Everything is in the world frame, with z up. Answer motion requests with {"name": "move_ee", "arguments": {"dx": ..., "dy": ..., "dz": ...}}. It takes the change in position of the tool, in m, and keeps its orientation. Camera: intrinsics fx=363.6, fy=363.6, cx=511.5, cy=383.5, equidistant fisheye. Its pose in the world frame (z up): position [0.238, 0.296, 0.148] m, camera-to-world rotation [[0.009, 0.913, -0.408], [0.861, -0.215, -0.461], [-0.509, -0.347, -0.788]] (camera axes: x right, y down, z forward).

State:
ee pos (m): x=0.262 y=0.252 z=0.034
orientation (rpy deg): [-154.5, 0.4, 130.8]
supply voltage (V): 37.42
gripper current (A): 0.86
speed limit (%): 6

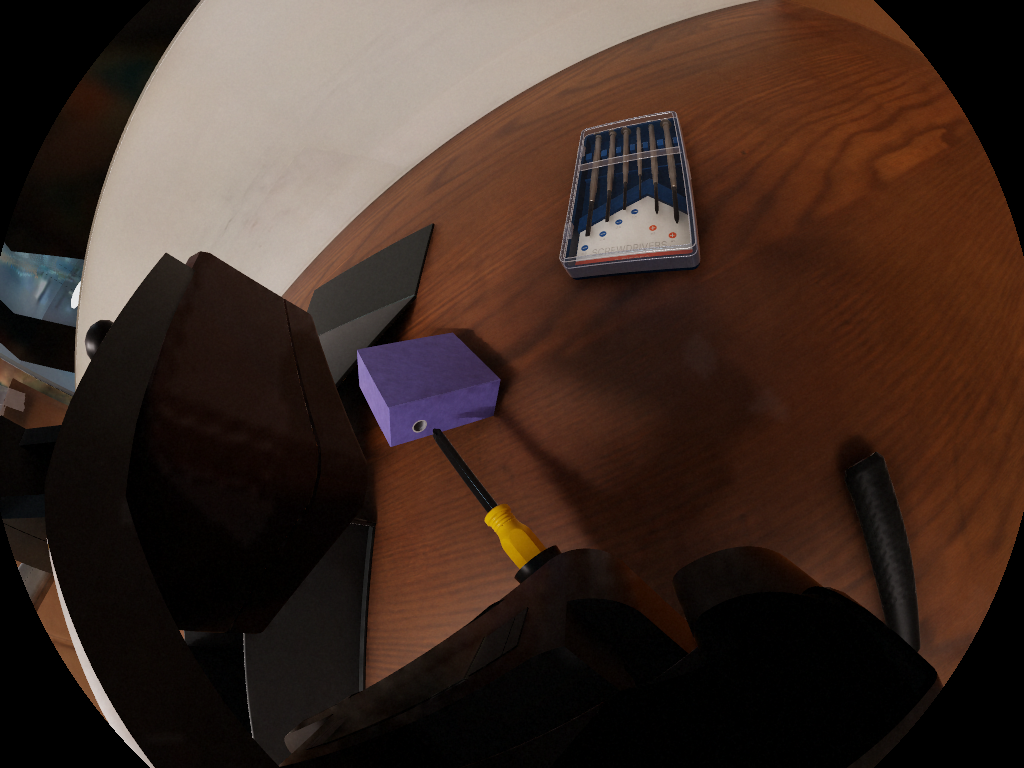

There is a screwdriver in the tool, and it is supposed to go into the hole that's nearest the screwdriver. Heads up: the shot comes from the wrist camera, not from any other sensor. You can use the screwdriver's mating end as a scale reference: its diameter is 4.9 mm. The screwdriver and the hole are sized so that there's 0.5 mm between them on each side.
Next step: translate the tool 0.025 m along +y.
{"name": "move_ee", "arguments": {"dx": 0.000, "dy": 0.025, "dz": 0.000}}
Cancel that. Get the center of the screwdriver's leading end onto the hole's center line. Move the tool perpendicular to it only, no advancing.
{"name": "move_ee", "arguments": {"dx": 0.003, "dy": -0.004, "dz": -0.001}}
